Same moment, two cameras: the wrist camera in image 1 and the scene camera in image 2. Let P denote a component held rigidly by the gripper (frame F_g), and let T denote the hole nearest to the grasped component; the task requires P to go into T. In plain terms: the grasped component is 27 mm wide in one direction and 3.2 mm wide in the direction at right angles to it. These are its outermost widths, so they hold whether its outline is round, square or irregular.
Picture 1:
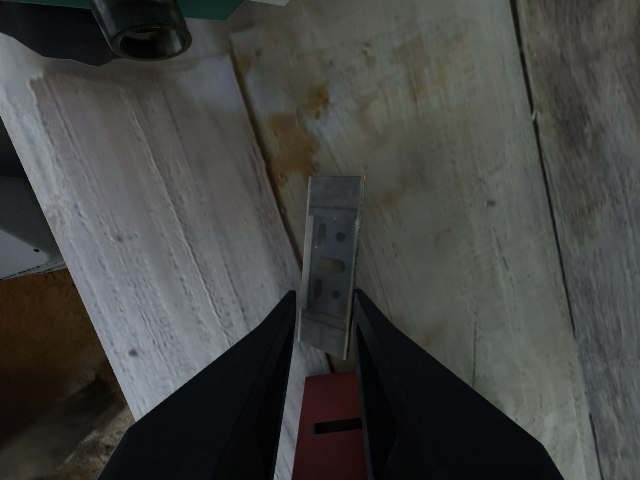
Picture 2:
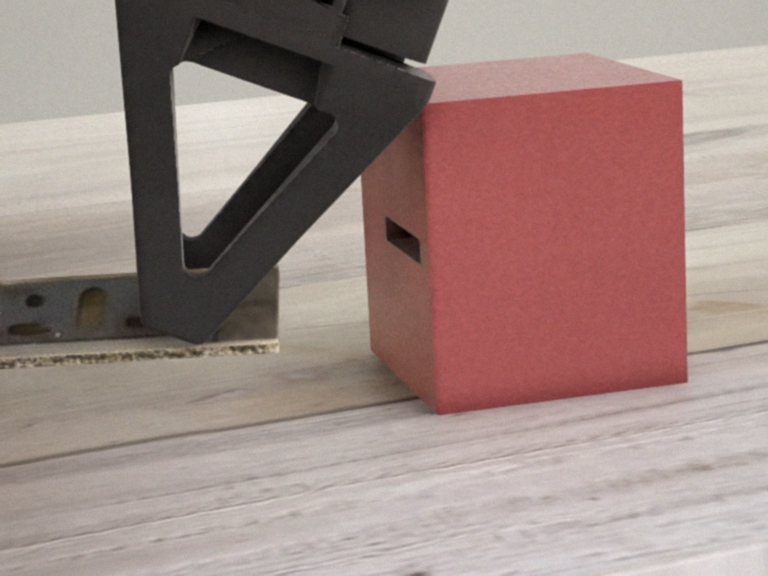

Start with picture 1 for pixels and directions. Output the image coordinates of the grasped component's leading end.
(321, 348)

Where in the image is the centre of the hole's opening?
(345, 424)

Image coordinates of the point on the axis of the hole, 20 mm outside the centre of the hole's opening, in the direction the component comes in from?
(338, 384)

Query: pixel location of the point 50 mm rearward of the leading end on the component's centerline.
(330, 247)

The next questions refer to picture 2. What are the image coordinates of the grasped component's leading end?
(278, 307)

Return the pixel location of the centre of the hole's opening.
(402, 239)

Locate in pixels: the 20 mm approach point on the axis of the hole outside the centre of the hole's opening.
(318, 248)

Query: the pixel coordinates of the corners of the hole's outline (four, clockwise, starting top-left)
(385, 215), (419, 239), (420, 264), (386, 239)

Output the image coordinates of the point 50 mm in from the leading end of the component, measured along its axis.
(58, 320)

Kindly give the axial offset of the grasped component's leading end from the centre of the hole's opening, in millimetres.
31 mm

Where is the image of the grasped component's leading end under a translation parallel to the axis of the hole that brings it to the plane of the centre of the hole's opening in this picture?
(411, 291)

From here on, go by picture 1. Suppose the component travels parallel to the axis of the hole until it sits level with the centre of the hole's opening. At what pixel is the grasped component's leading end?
(332, 406)

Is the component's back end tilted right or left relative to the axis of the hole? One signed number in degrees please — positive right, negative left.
14

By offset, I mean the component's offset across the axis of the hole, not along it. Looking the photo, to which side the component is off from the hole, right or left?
Left

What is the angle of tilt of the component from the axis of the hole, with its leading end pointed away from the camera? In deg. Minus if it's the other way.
1

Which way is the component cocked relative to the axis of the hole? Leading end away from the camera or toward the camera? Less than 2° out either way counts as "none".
none

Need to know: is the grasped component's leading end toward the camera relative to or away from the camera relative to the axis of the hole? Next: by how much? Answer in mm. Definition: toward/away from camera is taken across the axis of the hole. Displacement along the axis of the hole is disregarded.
away, 12 mm

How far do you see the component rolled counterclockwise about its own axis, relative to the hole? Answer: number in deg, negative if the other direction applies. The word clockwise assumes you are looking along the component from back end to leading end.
-28

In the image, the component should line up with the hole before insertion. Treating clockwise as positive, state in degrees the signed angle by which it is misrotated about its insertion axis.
+28°

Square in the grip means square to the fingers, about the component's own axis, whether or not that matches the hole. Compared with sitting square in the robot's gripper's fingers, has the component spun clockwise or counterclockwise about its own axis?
clockwise

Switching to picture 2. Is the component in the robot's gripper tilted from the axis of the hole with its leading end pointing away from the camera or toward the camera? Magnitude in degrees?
toward, 14°

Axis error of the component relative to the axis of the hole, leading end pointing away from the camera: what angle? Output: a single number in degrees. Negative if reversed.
-14

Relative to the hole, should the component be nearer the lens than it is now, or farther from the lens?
Farther

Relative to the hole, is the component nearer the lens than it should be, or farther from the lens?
Nearer

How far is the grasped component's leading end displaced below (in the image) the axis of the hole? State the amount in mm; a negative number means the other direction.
12

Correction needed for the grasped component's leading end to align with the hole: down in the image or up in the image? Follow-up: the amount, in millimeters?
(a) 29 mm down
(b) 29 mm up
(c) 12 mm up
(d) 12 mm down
c
